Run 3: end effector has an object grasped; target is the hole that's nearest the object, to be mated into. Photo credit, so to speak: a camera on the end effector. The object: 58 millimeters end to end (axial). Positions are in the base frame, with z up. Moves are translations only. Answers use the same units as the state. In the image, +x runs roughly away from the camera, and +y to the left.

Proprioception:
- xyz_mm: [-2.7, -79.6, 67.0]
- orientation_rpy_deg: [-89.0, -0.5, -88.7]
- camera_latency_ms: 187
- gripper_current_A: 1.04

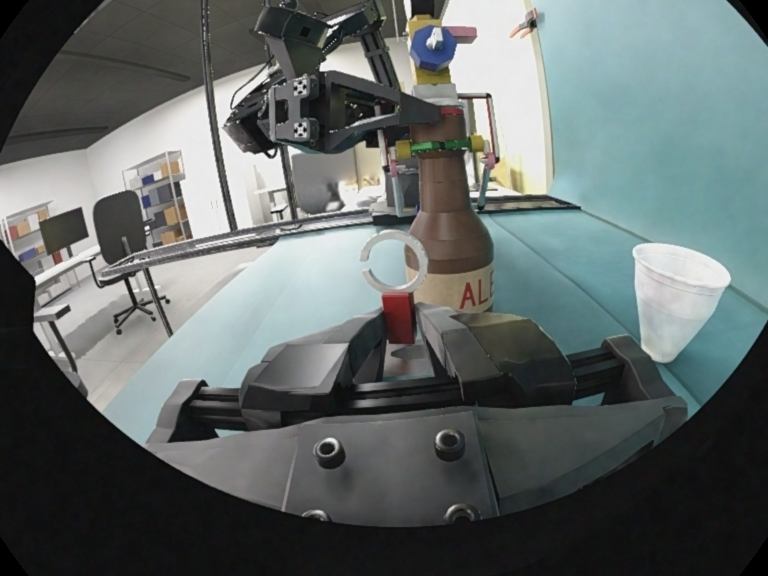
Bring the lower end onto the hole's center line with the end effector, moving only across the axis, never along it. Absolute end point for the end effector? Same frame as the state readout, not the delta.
[-10.8, -87.5, 67.0]
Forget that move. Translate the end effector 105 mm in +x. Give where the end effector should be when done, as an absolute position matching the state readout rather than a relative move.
[102.3, -79.6, 67.0]
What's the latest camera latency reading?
187 ms
